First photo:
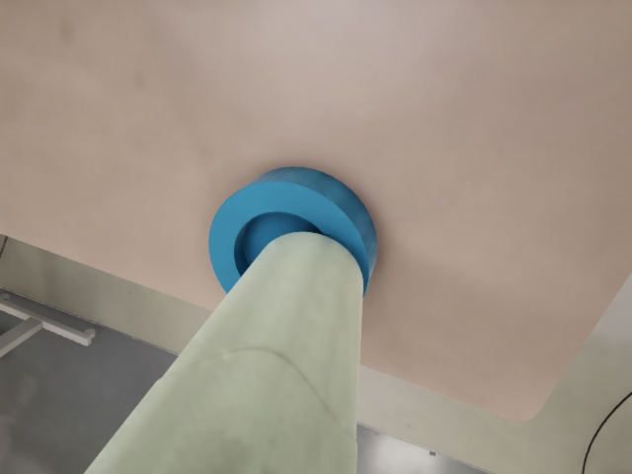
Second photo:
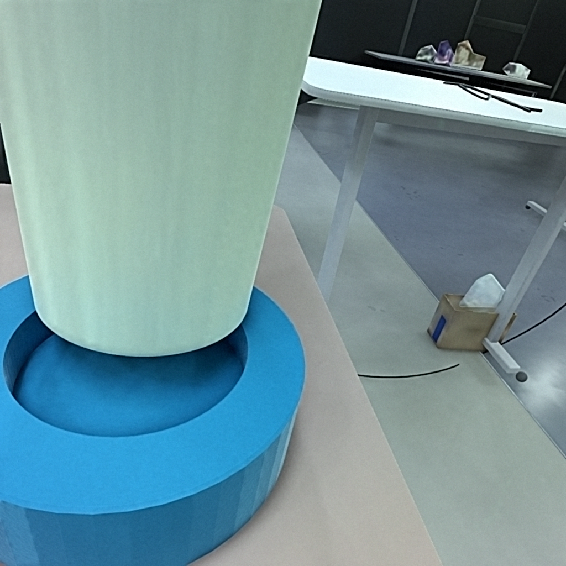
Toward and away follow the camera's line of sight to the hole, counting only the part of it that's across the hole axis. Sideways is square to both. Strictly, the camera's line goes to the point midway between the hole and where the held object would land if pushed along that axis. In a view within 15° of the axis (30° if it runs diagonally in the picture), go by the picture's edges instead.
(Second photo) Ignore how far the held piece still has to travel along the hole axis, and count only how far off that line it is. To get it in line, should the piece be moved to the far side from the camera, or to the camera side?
To the camera side, 17.4 mm.

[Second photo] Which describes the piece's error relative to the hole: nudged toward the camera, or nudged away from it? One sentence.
It's nudged away from the camera.

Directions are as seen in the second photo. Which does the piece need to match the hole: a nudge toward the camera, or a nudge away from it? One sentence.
It needs a nudge toward the camera.

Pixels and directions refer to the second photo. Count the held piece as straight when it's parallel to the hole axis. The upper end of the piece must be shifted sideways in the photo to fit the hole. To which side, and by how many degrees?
Left, 2°

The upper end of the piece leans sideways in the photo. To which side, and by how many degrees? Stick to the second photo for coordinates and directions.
Right, 2°

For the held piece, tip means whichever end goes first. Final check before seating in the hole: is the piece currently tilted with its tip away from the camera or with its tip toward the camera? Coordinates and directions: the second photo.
It is tilted with its tip 6° toward the camera.

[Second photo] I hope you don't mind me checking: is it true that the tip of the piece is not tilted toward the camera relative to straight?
No

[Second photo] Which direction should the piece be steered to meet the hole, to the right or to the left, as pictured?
It should be steered to the left.

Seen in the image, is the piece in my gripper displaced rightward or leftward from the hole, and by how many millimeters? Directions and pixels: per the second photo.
Rightward, 4.3 mm
